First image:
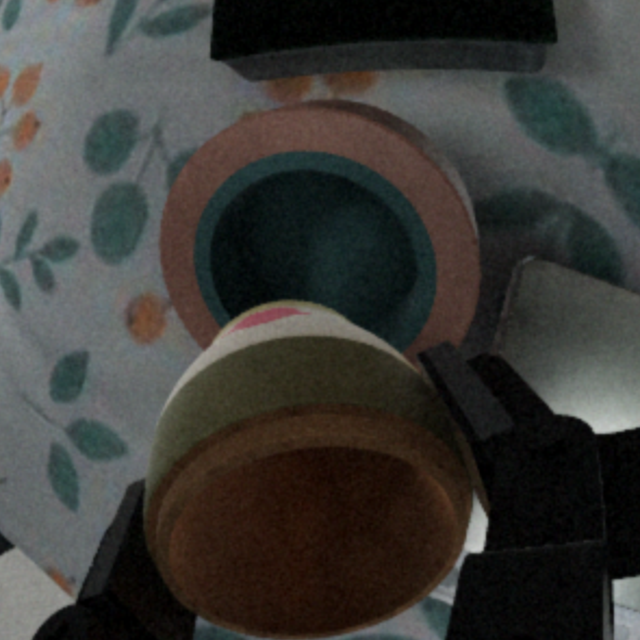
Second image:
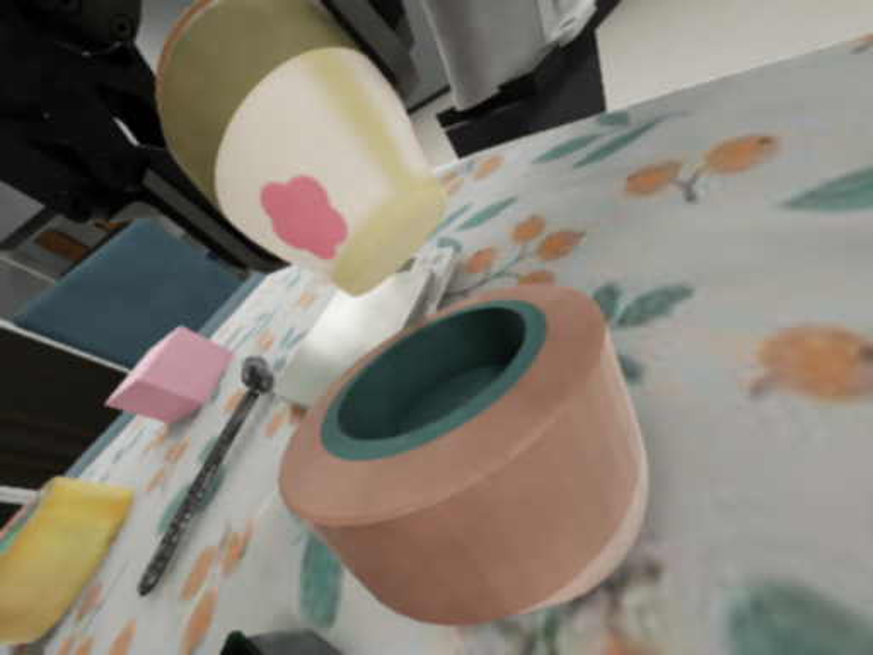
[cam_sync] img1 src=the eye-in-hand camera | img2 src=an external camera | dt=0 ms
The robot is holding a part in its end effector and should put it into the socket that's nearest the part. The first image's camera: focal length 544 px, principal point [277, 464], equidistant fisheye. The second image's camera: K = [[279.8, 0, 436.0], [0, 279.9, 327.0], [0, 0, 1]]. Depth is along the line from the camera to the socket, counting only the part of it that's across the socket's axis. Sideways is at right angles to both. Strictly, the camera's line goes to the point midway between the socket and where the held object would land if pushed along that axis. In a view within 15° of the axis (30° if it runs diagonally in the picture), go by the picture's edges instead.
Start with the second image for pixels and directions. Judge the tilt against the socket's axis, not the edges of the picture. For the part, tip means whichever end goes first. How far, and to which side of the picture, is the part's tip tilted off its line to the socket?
15° to the right
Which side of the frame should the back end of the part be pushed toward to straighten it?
Right
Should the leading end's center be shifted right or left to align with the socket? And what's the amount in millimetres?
8.8 mm left
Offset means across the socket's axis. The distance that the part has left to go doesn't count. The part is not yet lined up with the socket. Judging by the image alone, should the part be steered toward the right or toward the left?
Toward the left
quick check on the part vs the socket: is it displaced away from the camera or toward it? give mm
away from the camera, 11.3 mm
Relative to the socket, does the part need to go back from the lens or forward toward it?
Forward toward the lens, 11.3 mm.
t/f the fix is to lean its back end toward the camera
true
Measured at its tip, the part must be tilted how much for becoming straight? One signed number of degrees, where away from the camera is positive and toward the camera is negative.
+14°
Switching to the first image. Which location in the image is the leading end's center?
[288, 376]
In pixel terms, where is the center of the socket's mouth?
[309, 273]
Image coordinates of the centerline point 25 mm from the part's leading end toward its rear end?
[298, 441]
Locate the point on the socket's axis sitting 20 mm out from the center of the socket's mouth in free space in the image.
[290, 304]
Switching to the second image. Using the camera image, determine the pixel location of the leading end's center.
[400, 251]
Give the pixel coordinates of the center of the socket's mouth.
[427, 359]
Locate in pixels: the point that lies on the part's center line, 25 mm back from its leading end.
[340, 188]
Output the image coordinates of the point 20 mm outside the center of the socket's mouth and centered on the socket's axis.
[392, 299]
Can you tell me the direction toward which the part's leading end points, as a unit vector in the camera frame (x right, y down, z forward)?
[0.70, 0.71, 0.07]
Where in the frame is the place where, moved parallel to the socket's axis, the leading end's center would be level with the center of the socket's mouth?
[445, 334]
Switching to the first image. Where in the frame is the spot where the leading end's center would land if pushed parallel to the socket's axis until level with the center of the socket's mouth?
[316, 320]
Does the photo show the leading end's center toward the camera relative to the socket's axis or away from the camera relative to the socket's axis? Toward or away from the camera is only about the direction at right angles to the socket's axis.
Away
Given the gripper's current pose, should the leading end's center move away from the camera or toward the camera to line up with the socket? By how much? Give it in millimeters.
11.9 mm toward
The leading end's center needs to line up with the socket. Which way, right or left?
Left
